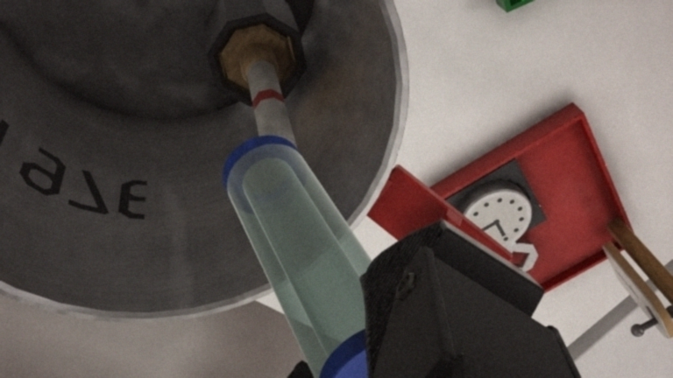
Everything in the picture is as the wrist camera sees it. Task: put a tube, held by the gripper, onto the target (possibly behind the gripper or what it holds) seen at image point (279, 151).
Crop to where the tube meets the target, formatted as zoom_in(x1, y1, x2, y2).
zoom_in(200, 120, 340, 260)
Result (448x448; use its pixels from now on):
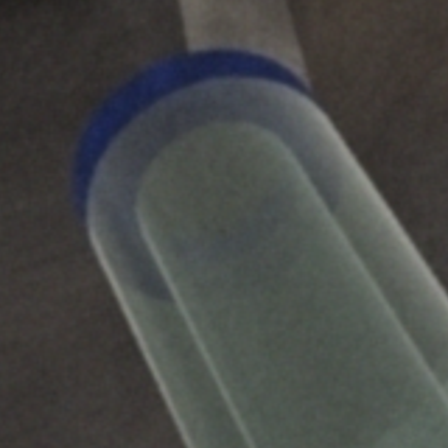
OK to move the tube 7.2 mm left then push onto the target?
Not yet. That move goes the wrong way. Swing the tube's back end 11° left and 3° toward the camera, pivoting on its leading end. Move the tube 7.2 mm right. Then push it straight on.
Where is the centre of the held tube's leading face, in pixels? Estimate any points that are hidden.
(200, 164)
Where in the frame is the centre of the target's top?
(255, 99)
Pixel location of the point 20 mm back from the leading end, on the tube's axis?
(259, 267)
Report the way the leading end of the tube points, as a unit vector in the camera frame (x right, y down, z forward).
[-0.37, -0.53, 0.76]
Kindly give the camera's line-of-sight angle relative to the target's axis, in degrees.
31
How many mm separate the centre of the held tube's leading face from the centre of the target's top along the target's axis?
9.0 mm
